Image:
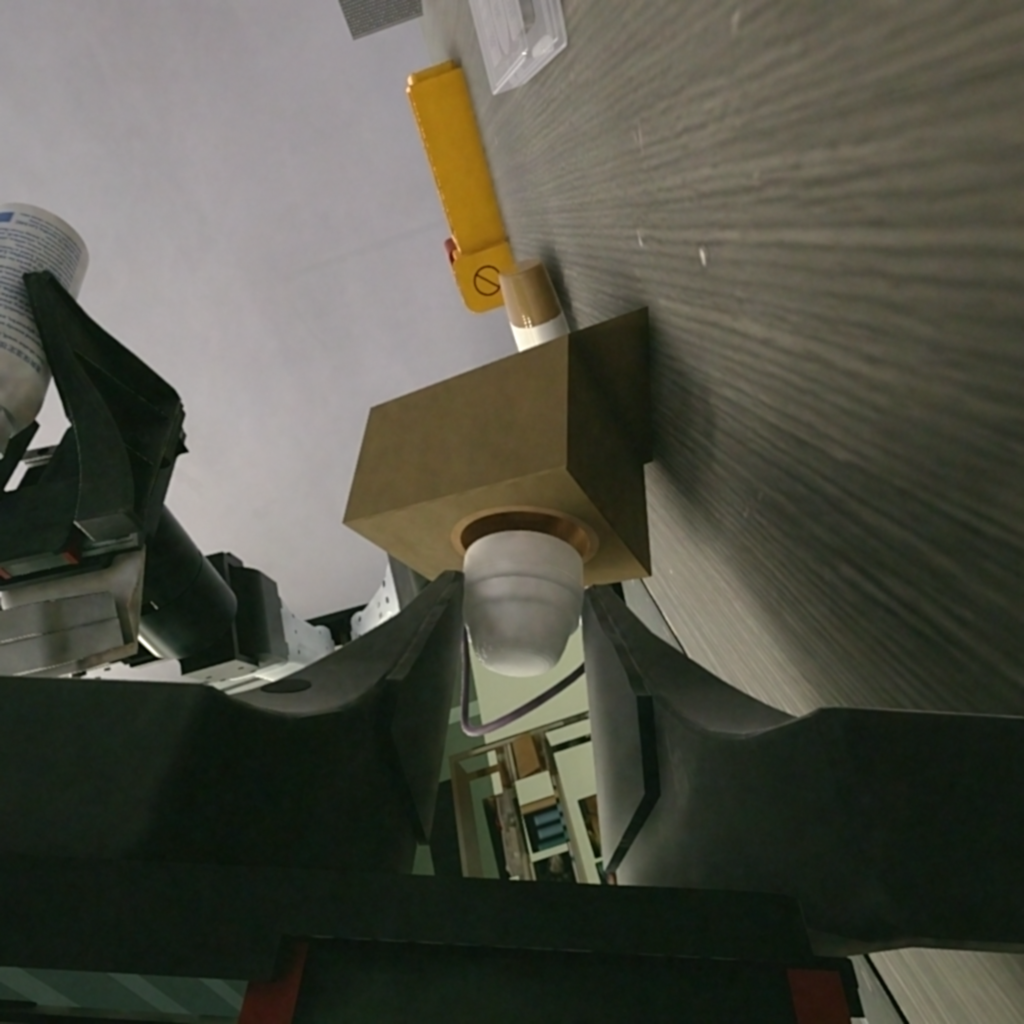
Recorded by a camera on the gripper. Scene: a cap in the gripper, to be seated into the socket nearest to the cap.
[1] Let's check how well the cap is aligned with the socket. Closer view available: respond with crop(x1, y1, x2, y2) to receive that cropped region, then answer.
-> crop(390, 490, 660, 760)
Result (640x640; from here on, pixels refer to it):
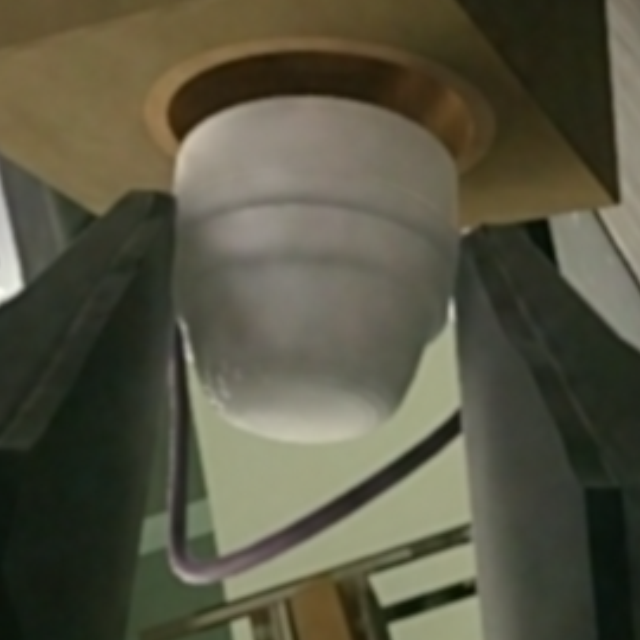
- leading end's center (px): (316, 175)
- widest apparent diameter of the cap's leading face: 279 px
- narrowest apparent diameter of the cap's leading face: 149 px
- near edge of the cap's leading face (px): (320, 94)
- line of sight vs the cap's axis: 58°
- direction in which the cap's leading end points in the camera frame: [0.07, -0.79, 0.60]
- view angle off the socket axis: 63°
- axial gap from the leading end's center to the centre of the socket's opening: 5 mm
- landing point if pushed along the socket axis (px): (318, 141)

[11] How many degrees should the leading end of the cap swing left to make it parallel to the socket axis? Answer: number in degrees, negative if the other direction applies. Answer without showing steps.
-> 0

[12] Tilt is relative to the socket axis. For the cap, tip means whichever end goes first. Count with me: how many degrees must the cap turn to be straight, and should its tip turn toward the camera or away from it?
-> 7 degrees, toward the camera.

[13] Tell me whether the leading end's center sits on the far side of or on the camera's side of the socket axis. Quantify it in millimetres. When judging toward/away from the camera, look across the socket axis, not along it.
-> 3 mm to the far side
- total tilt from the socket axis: 7°
